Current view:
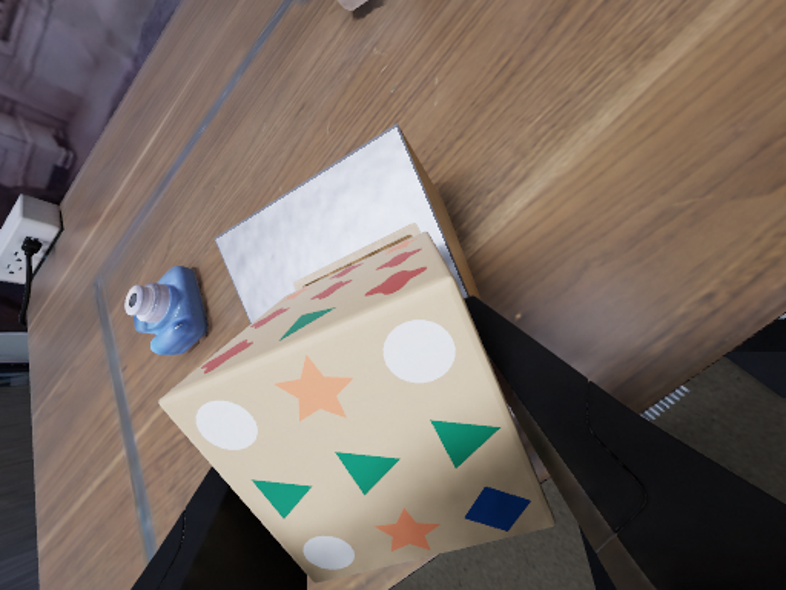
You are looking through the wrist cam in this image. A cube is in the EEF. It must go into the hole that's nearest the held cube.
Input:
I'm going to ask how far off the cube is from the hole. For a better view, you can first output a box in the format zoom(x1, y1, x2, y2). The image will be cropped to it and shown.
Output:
zoom(210, 90, 630, 510)
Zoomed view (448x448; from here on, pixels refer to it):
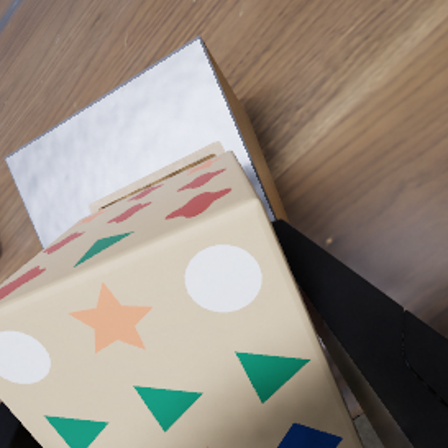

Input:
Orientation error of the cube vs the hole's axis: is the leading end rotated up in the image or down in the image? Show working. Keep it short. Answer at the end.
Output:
Leading end at (188, 257)
50 mm back along its center line: (171, 373)
If it were straight, that would be at (111, 322)
The difference has a component of 48.5 px down in the image
At about 4.81 px/mm, that's 48.5 / 4.81 = 10.1 mm
Its tail end leans asin(10.1 / 50) = 12° that way, so its leading end points up in the image
Answer: Up

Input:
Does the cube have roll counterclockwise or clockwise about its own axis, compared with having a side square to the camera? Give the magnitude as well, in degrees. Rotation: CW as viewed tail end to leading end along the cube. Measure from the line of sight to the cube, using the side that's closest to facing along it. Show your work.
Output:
Across its leading end, its midline runs from (119, 285) to (265, 226)
Square to the camera, that would run from (109, 245) to (268, 269)
So it's rolled about 33° counterclockwise
Answer: Counterclockwise, 33°

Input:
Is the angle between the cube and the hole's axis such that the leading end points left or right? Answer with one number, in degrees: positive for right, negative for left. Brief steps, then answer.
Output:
Leading end at (188, 257)
50 mm back along its center line: (171, 373)
If it were straight, that would be at (111, 322)
The difference has a component of 54.1 px right
At about 4.76 px/mm, that's 54.1 / 4.76 = 11.4 mm
Its tail end leans asin(11.4 / 50) = 13° that way, so its leading end points left
Answer: -13

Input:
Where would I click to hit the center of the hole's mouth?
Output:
(179, 247)

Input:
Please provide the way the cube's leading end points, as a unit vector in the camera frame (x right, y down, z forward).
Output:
[0.05, -0.33, 0.94]

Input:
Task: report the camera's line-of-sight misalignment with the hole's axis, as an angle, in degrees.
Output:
23°

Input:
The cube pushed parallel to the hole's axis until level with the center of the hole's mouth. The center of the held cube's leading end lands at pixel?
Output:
(201, 246)
